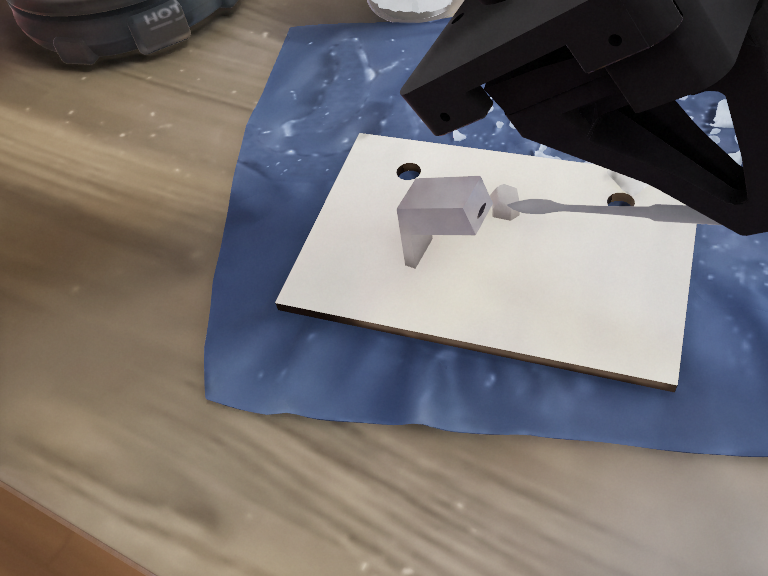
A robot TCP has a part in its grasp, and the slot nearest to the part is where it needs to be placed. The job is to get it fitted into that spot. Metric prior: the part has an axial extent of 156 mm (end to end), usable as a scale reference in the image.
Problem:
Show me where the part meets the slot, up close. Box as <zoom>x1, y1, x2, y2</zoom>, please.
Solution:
<zoom>460, 140, 590, 270</zoom>
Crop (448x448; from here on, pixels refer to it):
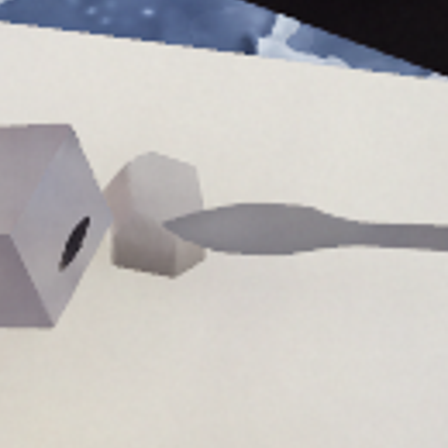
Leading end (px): (162, 223)
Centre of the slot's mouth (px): (74, 243)
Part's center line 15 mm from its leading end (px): (302, 231)
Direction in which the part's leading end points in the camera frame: [-0.82, -0.12, 0.57]
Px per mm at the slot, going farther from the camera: 5.0
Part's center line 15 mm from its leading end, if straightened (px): (300, 221)
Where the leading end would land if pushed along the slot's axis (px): (79, 224)
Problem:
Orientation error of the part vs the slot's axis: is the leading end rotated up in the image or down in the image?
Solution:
Up
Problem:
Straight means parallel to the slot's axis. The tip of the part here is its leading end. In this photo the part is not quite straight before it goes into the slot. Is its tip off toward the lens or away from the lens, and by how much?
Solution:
Toward the lens, 2°
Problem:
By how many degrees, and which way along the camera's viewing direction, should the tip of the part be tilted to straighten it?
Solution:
2° away from the camera
